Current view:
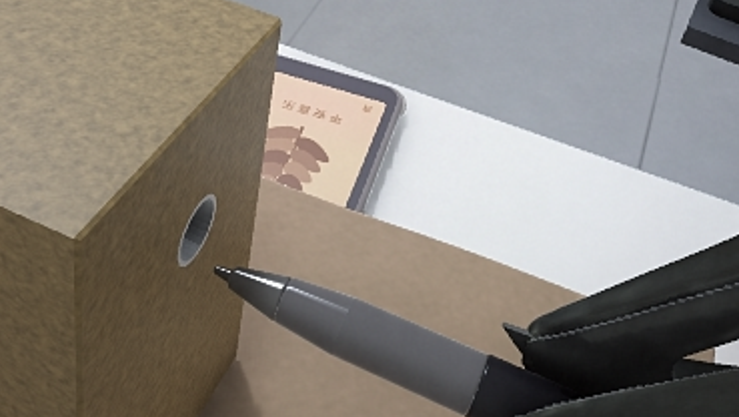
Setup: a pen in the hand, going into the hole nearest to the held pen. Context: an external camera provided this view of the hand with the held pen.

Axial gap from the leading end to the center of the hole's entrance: 4.3 mm
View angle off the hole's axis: 72 degrees
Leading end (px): (213, 268)

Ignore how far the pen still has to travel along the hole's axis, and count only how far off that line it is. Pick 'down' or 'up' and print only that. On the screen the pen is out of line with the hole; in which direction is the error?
down

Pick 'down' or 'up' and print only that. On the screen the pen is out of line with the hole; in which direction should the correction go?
up

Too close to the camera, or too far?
Too far.
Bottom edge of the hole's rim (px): (183, 261)

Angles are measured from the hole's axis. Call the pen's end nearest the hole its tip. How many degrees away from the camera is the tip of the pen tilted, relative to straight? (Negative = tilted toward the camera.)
-3°

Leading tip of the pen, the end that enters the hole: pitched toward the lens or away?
Toward the lens
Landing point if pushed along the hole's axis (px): (189, 257)
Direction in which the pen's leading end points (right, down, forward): [-0.91, -0.36, 0.19]
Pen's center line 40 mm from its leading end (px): (457, 376)
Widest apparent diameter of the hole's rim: 68 px
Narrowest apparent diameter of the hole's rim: 20 px
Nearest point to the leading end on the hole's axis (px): (222, 240)
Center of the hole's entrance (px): (197, 230)
